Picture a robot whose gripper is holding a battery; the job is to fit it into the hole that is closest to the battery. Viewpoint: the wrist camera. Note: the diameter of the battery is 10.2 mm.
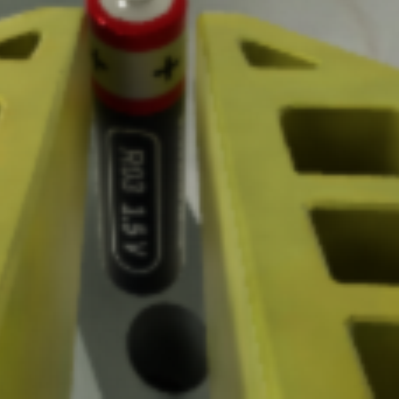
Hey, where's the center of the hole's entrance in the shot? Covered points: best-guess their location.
[170, 346]
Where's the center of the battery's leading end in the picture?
[142, 258]
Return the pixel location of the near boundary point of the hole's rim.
[164, 393]
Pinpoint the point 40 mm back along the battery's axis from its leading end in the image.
[136, 20]
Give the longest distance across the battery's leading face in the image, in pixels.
84 px
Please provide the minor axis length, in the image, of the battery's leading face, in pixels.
79 px
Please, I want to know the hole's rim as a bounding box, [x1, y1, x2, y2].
[126, 302, 213, 394]
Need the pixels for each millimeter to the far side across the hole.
8.0
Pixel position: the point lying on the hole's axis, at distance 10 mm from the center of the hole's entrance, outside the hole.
[177, 301]
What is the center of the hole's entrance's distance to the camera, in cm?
13.9 cm
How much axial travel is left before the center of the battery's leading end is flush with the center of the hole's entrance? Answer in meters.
0.0153 m
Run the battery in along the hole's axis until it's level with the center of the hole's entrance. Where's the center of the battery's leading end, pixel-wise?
[133, 328]
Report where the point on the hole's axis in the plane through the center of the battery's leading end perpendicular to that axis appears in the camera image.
[181, 276]
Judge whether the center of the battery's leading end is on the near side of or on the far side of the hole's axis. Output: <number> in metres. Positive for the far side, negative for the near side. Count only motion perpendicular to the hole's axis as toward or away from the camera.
+0.0011
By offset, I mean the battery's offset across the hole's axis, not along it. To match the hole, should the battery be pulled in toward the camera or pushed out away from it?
Pulled in
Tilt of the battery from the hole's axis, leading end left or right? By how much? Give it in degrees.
Right, 5 deg
